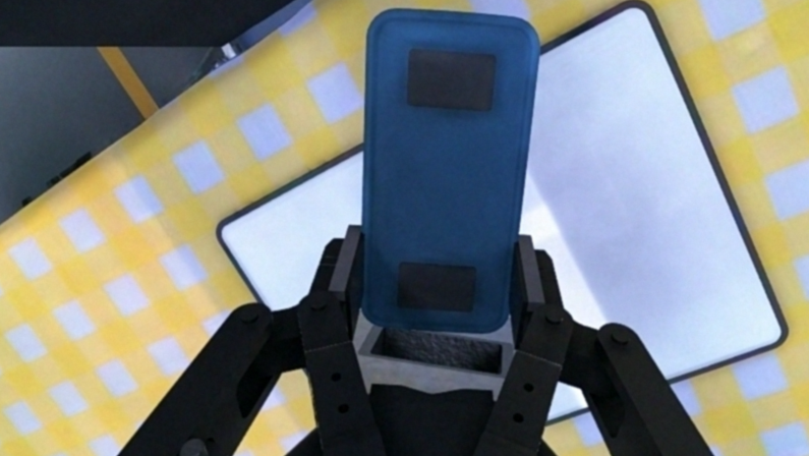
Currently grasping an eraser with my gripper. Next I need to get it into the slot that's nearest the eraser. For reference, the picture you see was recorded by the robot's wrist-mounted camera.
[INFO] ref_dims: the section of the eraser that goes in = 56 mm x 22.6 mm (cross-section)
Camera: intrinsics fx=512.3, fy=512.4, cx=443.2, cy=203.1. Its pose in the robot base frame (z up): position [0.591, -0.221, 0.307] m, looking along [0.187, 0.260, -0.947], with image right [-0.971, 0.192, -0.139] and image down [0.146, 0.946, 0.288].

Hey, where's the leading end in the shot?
(433, 318)
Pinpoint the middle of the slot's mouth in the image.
(438, 349)
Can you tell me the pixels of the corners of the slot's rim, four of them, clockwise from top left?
(383, 325), (503, 344), (501, 375), (369, 353)
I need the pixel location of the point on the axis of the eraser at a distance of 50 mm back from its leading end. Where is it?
(442, 196)
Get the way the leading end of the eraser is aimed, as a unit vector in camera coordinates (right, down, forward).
[-0.07, 0.96, 0.28]
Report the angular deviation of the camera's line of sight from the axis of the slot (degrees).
57°
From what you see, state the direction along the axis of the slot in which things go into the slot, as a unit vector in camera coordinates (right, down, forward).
[-0.09, 0.95, 0.30]
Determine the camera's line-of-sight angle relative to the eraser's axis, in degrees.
61°
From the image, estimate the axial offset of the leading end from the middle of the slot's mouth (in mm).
25.5 mm
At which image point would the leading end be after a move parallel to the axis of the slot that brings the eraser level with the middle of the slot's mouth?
(428, 373)
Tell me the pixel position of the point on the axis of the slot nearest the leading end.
(443, 297)
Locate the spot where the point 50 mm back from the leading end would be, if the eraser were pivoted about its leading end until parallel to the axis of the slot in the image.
(444, 197)
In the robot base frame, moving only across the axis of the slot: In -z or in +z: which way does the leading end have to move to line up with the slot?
-z
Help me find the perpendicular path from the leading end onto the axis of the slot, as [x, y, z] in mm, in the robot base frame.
[-1.3, 0.4, -18.3]
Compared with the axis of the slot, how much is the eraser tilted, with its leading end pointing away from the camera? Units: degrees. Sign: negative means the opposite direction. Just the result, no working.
-1
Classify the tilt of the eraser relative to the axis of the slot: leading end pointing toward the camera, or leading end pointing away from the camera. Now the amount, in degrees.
Toward, 1°
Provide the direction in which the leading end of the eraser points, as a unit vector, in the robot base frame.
[0.26, 0.97, 0.02]
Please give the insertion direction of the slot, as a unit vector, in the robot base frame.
[0.28, 0.96, 0.00]
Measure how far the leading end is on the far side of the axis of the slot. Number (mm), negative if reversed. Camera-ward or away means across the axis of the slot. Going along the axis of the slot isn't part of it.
-18.0
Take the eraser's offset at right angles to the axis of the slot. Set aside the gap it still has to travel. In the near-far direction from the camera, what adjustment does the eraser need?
Move it farther from the camera.
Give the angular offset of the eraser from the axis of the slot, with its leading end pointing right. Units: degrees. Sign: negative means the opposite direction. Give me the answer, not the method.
+1
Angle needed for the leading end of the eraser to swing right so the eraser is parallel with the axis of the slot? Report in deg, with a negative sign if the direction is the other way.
-1
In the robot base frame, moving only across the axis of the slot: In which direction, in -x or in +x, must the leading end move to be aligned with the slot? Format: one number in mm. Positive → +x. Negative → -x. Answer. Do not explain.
-1.3
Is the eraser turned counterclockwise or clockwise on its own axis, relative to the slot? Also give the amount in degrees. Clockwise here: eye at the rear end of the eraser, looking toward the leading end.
Counterclockwise, 8°
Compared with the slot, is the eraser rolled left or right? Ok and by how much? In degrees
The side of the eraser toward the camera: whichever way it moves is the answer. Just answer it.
Right, 8°
